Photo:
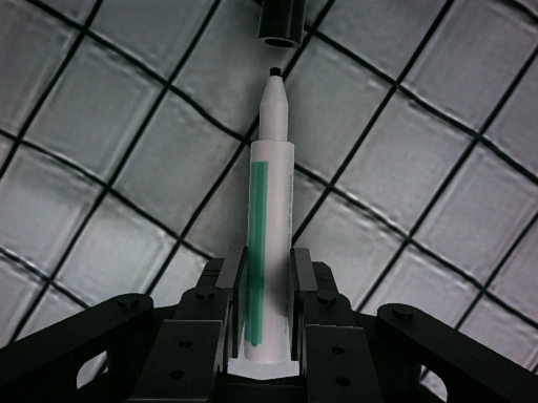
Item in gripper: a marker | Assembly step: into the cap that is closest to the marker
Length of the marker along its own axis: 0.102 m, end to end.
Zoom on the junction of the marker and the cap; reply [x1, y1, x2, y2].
[190, 10, 340, 160]
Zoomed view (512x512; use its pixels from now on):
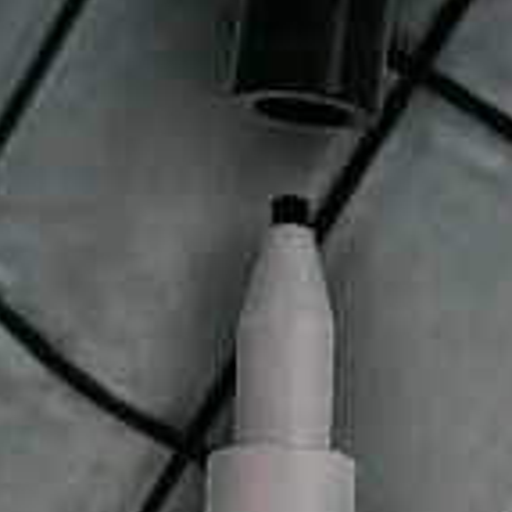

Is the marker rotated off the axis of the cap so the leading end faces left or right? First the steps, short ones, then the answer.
Leading end at (290,202)
20 mm back along its center line: (284,390)
If it were straight, that would be at (267,394)
The difference has a component of 16.2 px right
At about 9.46 px/mm, that's 16.2 / 9.46 = 1.7 mm
Its tail end leans asin(1.7 / 20) = 5° that way, so its leading end points left
So: Left

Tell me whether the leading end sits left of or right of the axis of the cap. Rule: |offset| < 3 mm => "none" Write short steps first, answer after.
Leading end at (290,202), cap at (303,112)
Gap along the axis ≈ 8.7 mm
Pushed straight in, it lands at (301,116)
Its miss has a component of 1.6 px left
Scale that way ≈ 9.62 px/mm
Offset = 1.6 / 9.62 = 0.2 mm
So: none
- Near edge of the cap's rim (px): (304,100)
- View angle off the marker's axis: 70°
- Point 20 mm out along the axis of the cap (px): (279,309)
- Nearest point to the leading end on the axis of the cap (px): (292,199)
